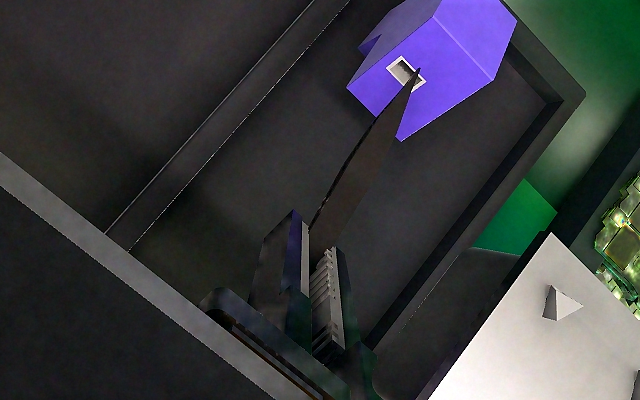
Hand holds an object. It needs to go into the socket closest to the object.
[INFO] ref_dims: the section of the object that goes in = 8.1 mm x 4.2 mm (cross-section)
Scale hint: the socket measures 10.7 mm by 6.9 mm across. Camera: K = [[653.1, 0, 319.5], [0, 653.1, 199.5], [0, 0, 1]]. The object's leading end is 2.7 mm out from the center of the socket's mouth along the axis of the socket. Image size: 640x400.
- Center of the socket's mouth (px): [405, 74]
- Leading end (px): [418, 68]
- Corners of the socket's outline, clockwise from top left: [389, 69], [402, 59], [422, 80], [409, 89]
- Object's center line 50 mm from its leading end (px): [363, 159]
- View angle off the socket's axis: 36 degrees
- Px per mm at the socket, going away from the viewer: 2.3
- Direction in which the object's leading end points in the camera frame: [0.43, -0.68, 0.59]
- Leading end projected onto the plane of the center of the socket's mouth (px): [421, 65]
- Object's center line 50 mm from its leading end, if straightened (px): [372, 152]
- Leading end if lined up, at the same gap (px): [403, 78]

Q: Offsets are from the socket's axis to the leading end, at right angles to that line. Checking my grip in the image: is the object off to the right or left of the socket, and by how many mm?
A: Right, 3.0 mm

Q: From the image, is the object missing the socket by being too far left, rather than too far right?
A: No

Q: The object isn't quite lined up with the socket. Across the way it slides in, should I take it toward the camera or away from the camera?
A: away

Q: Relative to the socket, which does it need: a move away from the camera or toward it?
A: away

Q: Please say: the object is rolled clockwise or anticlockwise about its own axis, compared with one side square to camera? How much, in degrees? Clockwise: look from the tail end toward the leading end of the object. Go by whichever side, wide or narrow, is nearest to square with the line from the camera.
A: Clockwise, 20 degrees

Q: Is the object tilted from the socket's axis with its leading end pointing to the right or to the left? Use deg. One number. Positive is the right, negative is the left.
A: 1

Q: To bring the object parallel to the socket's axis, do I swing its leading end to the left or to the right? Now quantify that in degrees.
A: Left, 1 degree

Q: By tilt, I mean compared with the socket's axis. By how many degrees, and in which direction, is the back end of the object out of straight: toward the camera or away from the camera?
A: 5°, away from the camera

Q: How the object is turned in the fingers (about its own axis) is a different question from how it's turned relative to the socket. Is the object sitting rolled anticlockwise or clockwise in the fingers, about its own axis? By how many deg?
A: Clockwise, 1 degree
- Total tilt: 5 degrees
